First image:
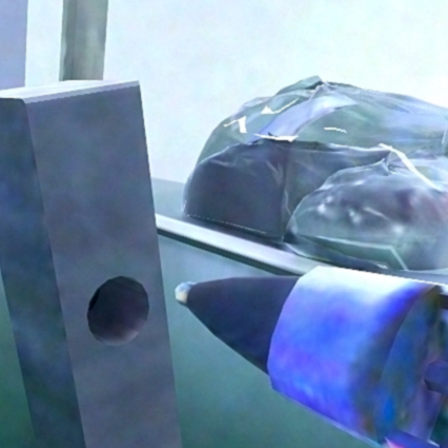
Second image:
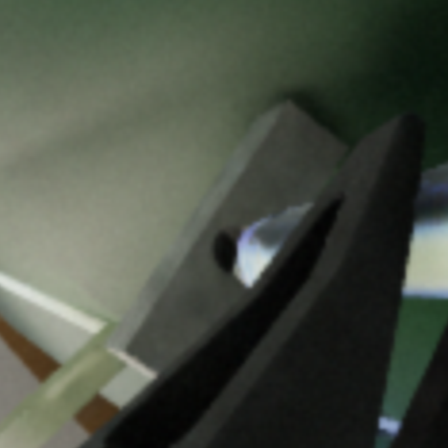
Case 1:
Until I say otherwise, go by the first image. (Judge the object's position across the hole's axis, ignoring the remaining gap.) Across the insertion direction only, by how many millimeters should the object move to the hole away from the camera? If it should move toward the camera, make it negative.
+4 mm
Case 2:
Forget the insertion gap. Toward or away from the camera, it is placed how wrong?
Too much toward the camera
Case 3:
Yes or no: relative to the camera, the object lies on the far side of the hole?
No
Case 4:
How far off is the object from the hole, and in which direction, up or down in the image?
8 mm up
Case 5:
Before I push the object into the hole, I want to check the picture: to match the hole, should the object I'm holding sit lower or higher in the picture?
lower
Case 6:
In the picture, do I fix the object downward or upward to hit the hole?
Fix it downward in the picture.
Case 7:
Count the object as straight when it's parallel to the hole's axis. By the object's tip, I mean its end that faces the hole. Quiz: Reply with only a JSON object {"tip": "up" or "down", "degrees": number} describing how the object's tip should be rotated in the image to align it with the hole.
{"tip": "up", "degrees": 1.8}
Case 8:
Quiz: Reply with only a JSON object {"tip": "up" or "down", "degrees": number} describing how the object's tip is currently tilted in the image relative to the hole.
{"tip": "down", "degrees": 1.8}
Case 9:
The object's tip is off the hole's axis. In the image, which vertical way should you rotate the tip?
Up
